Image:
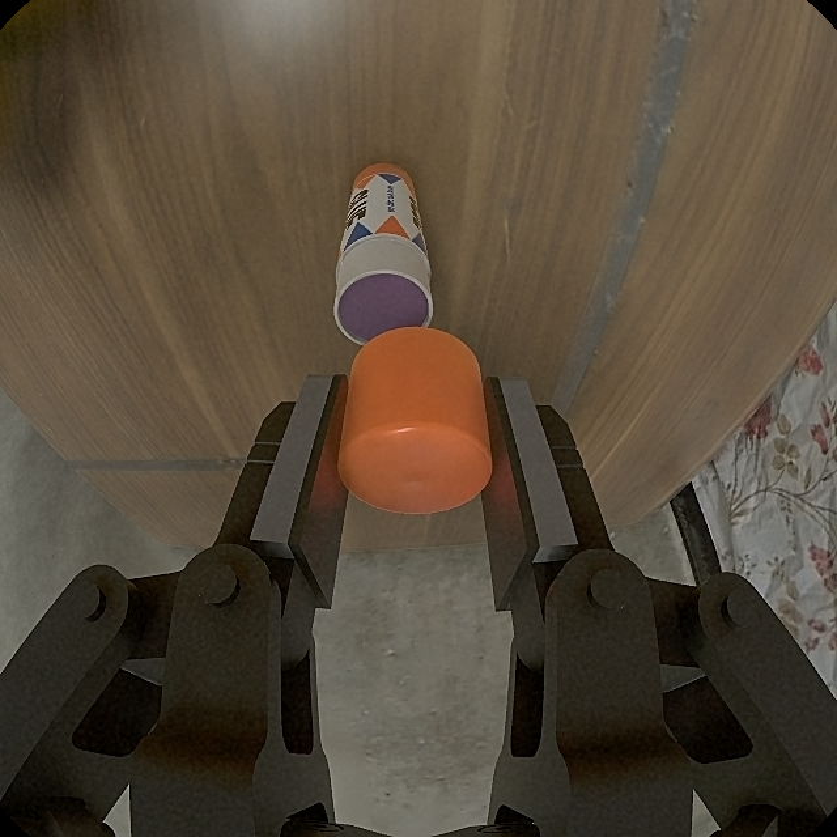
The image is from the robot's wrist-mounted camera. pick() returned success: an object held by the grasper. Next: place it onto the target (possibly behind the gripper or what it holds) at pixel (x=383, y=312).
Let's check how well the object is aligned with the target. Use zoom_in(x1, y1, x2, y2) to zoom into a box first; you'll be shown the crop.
zoom_in(210, 160, 610, 560)
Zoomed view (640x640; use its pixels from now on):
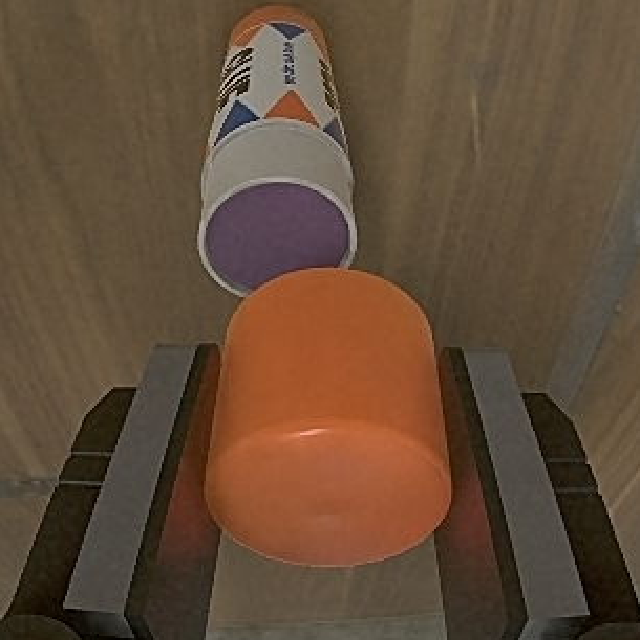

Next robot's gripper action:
Tilt the object's back end 4.2° right and 4.6° away from the camera, pivoting on its leading end. Shift the object 6 mm left and 1 mm towards the camera. Then slide it straight on.
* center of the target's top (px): [277, 245]
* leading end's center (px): [329, 352]
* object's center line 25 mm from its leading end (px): [328, 512]
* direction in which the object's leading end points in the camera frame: [0.00, -0.74, 0.68]
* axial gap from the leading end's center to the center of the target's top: 23 mm
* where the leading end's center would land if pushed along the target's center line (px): [318, 247]
